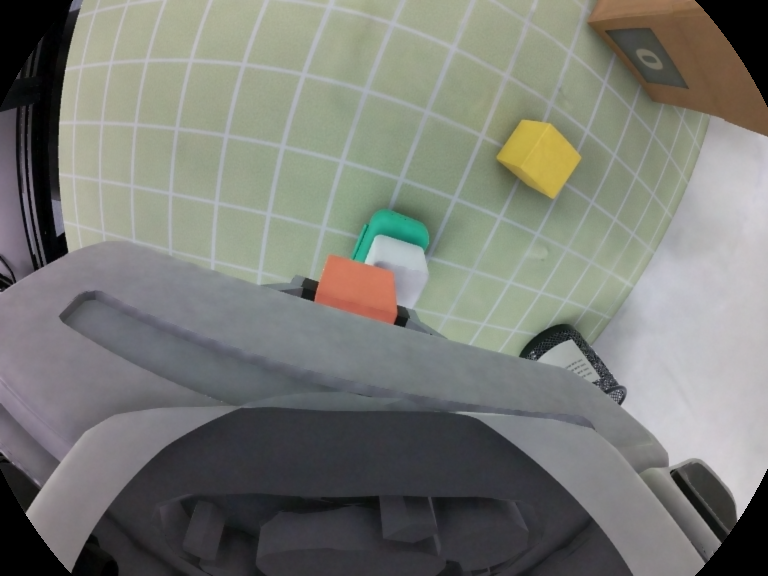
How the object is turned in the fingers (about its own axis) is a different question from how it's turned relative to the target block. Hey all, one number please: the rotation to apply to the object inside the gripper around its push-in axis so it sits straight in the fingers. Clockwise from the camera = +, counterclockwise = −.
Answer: 3.7°
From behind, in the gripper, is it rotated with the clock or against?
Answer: against
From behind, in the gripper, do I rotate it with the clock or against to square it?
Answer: with
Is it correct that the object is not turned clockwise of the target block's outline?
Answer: Yes
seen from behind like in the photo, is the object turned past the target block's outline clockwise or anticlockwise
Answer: anticlockwise
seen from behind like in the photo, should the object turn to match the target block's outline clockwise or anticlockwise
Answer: clockwise
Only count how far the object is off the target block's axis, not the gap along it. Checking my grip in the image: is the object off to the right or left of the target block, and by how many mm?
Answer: Left, 21.2 mm
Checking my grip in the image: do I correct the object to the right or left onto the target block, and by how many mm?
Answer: Right, 21.2 mm
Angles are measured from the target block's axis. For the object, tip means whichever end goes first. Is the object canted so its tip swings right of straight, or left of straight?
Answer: Right
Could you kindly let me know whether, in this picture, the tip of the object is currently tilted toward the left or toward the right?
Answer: The tip is tilted toward the right.
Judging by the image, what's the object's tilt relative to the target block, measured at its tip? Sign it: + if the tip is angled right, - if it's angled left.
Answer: 5.5°
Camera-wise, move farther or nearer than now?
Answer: Farther
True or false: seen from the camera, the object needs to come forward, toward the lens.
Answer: False
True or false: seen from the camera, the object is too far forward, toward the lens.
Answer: True
